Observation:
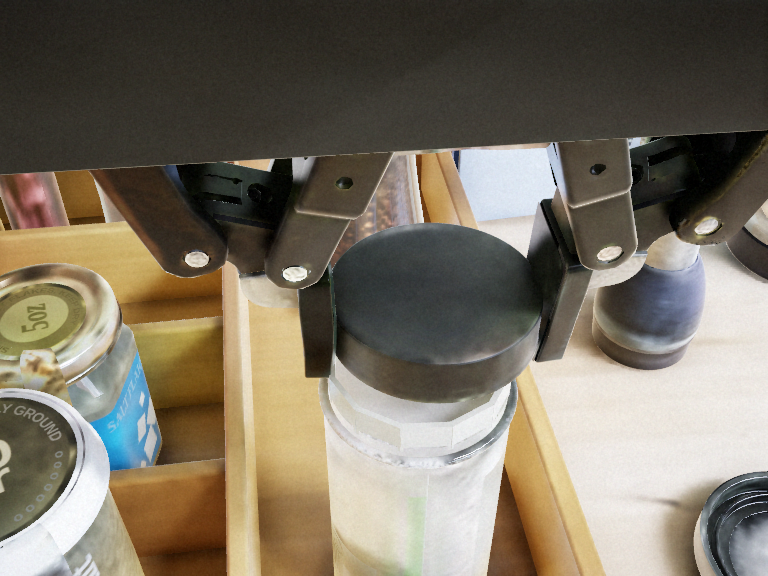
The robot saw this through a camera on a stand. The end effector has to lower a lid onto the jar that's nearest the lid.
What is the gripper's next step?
Move the lid 3 mm left and 6 mm towards the camera. Then push it straight on.

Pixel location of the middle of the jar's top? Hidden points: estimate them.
(419, 356)

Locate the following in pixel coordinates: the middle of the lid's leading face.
(432, 324)

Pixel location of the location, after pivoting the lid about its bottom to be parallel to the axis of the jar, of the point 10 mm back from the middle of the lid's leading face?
(434, 293)

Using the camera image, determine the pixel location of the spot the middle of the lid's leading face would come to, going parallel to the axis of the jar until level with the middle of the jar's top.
(431, 339)
